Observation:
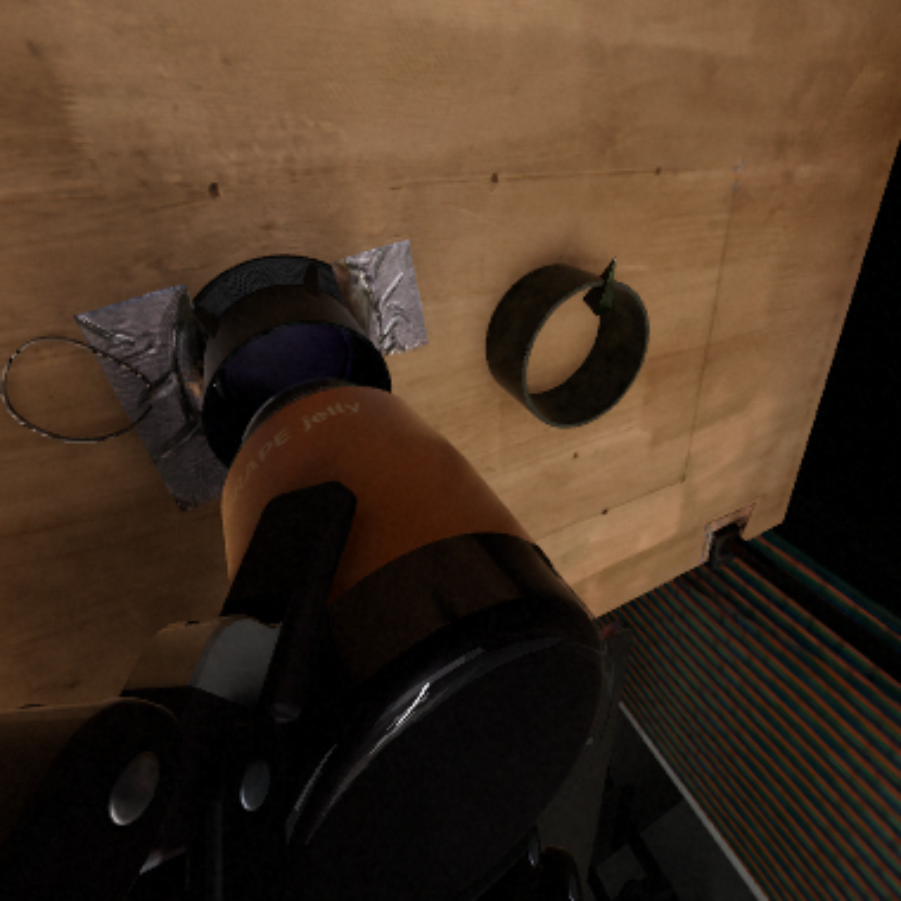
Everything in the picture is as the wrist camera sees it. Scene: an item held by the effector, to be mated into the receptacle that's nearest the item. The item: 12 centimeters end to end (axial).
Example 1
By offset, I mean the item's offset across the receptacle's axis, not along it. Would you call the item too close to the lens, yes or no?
No
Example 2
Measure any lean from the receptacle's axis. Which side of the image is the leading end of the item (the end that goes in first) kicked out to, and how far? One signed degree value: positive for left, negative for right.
3°
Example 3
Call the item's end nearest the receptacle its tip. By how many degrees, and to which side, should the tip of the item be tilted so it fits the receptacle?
3° to the right
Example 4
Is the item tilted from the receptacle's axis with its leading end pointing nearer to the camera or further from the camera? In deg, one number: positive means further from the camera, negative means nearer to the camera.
+2
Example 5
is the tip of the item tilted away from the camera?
yes
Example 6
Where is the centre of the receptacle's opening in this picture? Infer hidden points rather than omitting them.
[304, 407]
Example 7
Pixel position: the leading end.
[317, 443]
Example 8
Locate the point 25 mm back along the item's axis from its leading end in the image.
[333, 481]
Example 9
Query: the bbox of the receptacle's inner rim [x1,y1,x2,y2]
[207, 326, 388, 482]
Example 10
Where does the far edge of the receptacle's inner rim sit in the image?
[327, 474]
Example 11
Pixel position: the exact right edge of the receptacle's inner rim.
[387, 376]
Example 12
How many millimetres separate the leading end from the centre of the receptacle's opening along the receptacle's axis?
23.7 mm
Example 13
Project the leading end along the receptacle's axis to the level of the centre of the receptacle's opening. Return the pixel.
[307, 413]
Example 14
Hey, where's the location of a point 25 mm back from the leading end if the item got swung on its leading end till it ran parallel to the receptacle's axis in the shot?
[331, 483]
